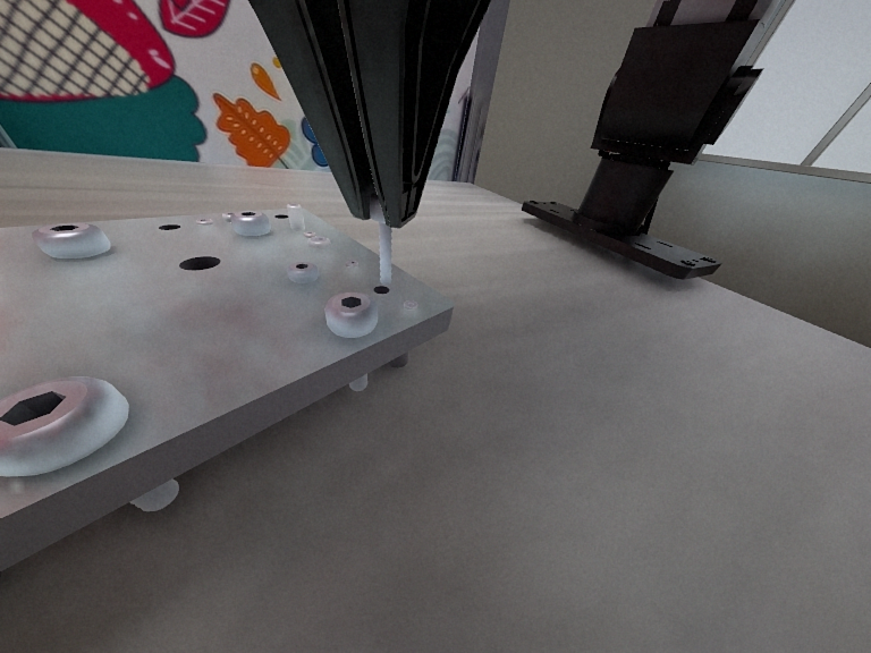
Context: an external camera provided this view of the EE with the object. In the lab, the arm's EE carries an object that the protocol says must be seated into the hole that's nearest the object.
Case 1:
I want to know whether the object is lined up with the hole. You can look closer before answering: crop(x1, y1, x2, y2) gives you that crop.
crop(310, 200, 430, 320)
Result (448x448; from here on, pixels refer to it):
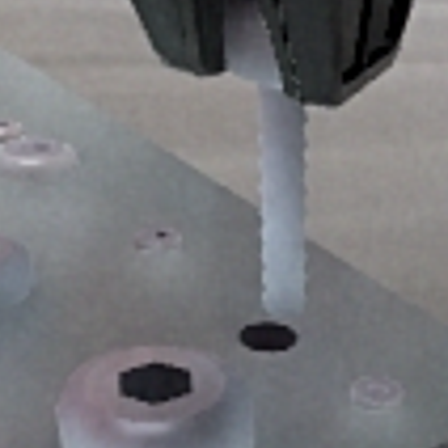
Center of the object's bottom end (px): (284, 308)
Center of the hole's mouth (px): (268, 337)
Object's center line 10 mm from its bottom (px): (283, 195)
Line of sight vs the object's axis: 62 degrees
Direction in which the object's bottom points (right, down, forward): [-0.11, 0.79, 0.60]
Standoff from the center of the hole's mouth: 2 mm
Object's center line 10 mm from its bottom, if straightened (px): (285, 195)
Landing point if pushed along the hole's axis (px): (284, 327)
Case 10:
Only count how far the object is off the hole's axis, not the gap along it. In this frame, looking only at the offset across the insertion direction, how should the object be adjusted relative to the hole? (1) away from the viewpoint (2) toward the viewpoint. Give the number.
2
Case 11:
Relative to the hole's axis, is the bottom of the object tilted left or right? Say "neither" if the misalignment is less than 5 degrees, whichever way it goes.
neither
